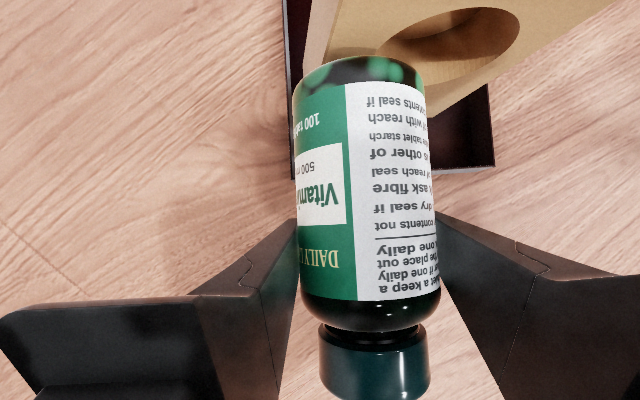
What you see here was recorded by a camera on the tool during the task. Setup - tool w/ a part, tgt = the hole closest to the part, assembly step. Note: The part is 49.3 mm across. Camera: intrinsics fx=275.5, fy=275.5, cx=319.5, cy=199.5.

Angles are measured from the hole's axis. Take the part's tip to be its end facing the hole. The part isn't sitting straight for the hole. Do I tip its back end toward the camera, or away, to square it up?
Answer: Away
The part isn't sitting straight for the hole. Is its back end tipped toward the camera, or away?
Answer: Toward
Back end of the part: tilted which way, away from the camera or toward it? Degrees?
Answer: Toward the camera, 2°
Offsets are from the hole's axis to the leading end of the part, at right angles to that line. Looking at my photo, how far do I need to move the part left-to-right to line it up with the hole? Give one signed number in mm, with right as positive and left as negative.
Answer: +30.7 mm
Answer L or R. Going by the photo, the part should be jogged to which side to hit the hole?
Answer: R
